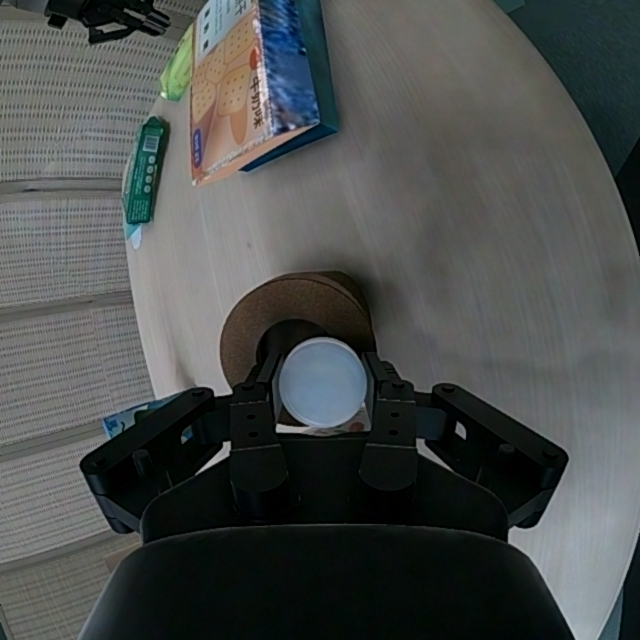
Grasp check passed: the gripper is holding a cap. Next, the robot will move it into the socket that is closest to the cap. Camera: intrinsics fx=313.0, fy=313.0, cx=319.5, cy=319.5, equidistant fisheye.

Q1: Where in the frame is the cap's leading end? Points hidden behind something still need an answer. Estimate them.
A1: [322, 377]

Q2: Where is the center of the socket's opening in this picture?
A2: [296, 359]

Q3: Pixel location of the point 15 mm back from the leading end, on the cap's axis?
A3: [323, 384]

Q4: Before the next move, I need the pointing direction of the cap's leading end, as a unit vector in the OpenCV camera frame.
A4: [0.00, -0.03, 1.00]

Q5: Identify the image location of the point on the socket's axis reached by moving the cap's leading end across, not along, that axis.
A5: [294, 365]

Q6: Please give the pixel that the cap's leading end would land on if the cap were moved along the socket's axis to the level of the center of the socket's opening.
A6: [322, 371]

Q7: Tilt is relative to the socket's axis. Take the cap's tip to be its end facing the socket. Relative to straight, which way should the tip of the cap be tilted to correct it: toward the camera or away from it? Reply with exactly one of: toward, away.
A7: toward

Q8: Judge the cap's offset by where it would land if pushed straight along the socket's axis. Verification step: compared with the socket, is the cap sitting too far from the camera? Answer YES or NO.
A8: YES
